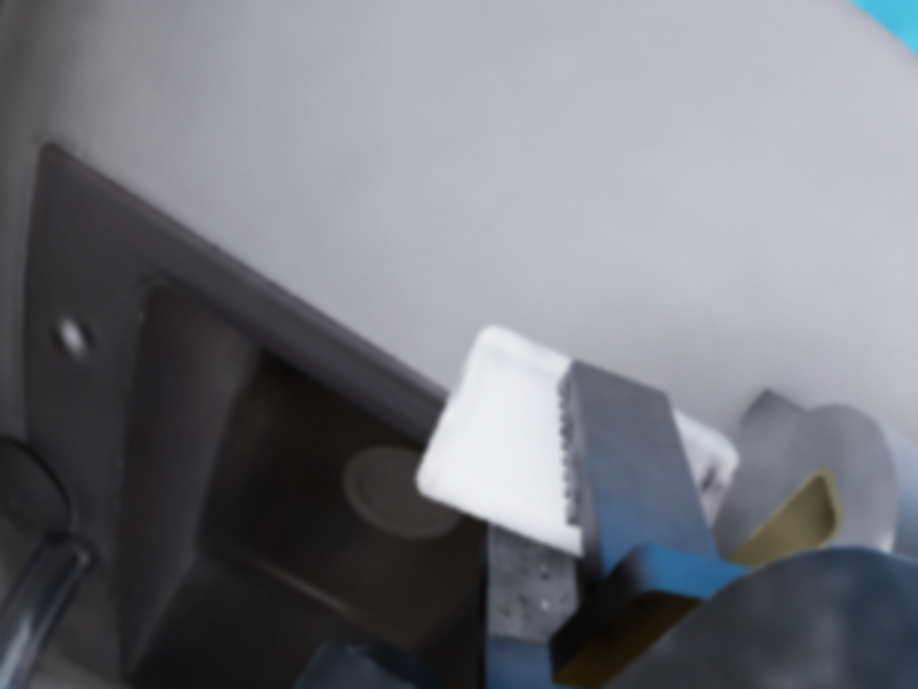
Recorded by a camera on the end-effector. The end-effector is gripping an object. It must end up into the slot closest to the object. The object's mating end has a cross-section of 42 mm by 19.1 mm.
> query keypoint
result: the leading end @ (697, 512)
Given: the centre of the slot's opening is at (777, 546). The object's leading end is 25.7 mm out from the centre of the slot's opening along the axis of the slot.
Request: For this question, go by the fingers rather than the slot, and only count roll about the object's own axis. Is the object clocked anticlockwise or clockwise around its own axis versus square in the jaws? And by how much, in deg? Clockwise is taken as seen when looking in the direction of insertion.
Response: 25° anticlockwise

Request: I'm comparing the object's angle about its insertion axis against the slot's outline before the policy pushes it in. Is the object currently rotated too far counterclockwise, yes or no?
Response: Yes.

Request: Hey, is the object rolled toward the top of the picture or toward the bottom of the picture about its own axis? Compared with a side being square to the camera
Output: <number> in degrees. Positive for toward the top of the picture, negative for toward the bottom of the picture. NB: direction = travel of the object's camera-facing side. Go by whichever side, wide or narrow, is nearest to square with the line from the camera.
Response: -15

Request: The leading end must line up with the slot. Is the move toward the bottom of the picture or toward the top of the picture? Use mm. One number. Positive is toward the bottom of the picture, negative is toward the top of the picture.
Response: +0.2

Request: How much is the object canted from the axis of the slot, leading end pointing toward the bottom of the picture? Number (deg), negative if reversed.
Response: +1

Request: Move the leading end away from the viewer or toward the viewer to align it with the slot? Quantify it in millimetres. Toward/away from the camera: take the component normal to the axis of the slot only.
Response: 2.3 mm toward

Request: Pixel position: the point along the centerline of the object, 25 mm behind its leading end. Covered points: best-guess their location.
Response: (613, 475)

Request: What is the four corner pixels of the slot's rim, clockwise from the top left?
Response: (728, 560), (822, 469), (838, 528), (733, 618)

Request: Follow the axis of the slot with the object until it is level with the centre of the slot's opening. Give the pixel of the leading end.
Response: (773, 544)
